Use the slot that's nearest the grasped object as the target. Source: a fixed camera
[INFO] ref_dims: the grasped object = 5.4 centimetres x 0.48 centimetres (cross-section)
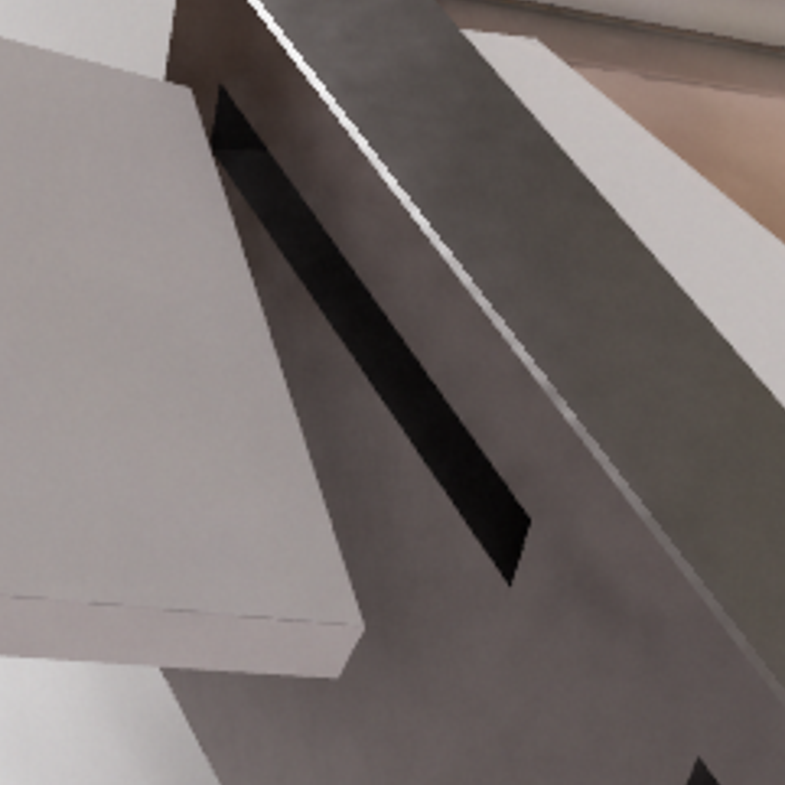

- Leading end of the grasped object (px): [257, 355]
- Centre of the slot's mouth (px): [352, 312]
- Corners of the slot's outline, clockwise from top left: [220, 82], [531, 520], [510, 588], [209, 147]
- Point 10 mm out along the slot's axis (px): [208, 310]
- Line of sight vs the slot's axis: 66°
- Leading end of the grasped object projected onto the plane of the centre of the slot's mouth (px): [365, 355]
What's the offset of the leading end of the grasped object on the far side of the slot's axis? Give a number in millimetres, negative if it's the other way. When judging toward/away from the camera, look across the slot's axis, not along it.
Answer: -2
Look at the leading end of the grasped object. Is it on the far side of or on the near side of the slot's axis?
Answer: Near side
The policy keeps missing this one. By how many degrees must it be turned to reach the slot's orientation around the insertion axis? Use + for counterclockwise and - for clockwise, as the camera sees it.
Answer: 8°
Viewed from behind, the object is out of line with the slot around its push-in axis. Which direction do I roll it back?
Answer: Counterclockwise
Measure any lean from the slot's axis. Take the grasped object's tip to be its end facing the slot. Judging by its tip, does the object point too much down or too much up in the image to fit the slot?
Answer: down
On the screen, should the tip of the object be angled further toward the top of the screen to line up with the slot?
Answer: Yes
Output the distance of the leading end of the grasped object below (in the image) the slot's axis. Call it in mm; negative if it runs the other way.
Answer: 3
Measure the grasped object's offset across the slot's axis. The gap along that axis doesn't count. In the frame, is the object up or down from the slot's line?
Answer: It's down from the line in the frame.
